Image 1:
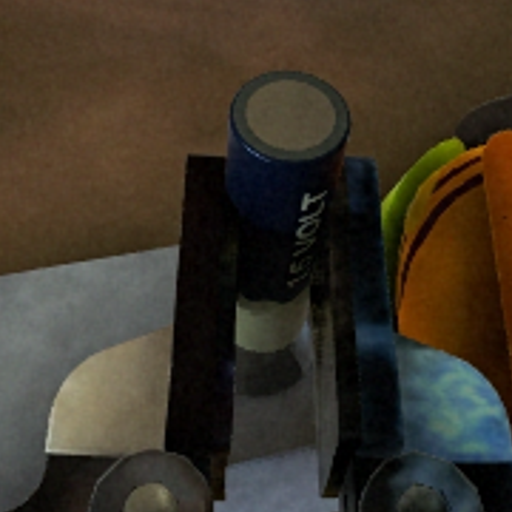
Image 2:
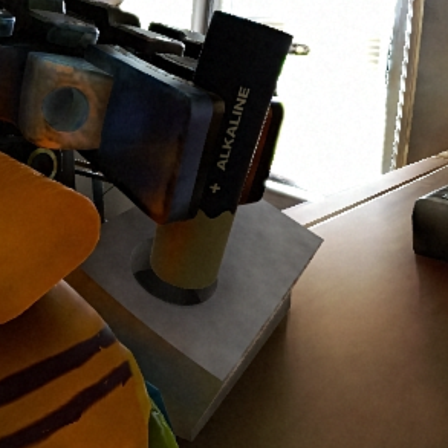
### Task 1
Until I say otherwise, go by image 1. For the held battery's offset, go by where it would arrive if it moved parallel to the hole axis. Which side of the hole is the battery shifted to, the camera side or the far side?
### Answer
The far side, 3 mm.
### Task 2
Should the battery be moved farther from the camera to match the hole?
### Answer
No
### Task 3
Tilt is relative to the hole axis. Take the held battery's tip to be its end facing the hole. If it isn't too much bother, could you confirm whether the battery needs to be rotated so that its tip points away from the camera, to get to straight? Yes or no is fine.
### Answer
No
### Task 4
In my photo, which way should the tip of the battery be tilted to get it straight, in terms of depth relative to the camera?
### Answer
Toward the camera
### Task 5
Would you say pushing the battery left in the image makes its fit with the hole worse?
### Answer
No
